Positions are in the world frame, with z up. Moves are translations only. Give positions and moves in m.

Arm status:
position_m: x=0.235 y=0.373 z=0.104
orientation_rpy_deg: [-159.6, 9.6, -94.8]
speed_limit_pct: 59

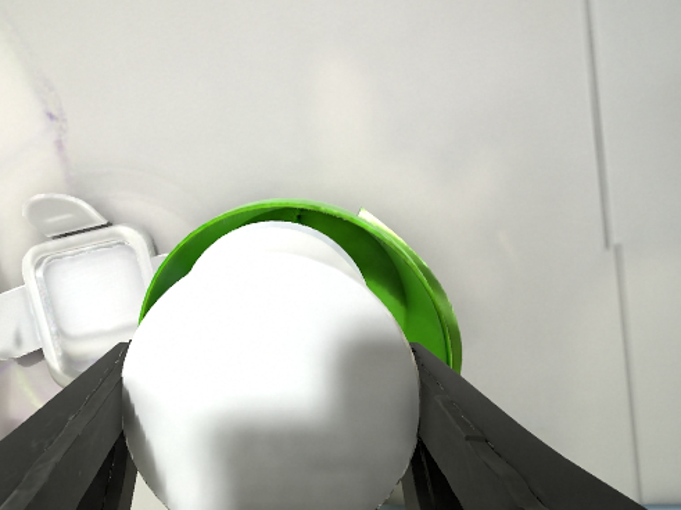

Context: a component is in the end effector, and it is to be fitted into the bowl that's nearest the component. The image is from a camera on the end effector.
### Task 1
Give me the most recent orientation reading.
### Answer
[-159.6, 9.6, -94.8]
